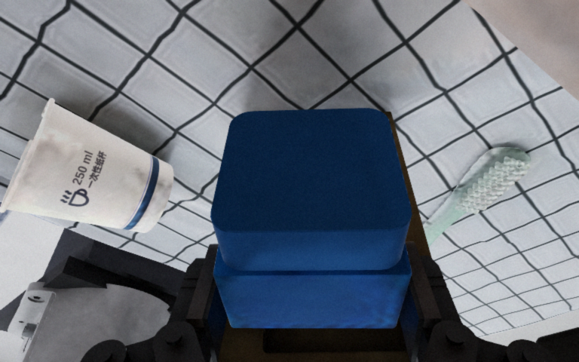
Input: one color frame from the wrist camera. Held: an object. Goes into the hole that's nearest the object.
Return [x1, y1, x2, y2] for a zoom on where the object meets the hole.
[130, 2, 490, 362]
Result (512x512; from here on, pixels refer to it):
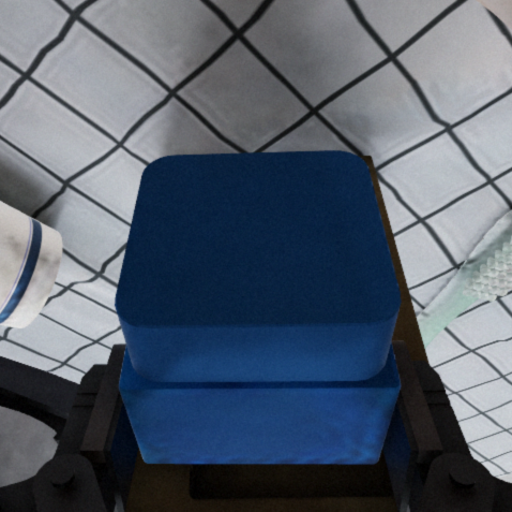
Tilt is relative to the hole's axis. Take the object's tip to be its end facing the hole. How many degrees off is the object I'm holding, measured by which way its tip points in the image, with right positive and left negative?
2°
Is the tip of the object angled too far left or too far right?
Too far right
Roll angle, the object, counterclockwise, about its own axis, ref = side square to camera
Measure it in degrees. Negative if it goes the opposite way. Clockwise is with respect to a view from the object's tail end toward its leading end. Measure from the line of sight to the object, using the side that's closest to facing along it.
0
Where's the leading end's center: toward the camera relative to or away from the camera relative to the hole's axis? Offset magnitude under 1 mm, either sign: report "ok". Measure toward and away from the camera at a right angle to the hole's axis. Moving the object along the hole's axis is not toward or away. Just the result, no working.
Toward
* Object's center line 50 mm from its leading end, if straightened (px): (262, 256)
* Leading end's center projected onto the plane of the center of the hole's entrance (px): (257, 392)
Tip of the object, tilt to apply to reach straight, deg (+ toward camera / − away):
-3°
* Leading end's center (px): (258, 364)
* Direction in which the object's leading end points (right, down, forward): [0.05, 0.71, 0.70]
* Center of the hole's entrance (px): (295, 391)
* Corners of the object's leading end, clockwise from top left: (166, 288), (349, 285), (380, 464), (142, 464)
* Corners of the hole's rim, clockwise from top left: (195, 309), (379, 305), (423, 496), (188, 499)
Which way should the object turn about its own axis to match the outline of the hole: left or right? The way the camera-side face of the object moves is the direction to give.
Right
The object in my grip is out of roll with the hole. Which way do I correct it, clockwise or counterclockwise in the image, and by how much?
Counterclockwise, by 2°.
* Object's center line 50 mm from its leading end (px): (255, 246)
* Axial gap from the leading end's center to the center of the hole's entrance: 18.4 mm
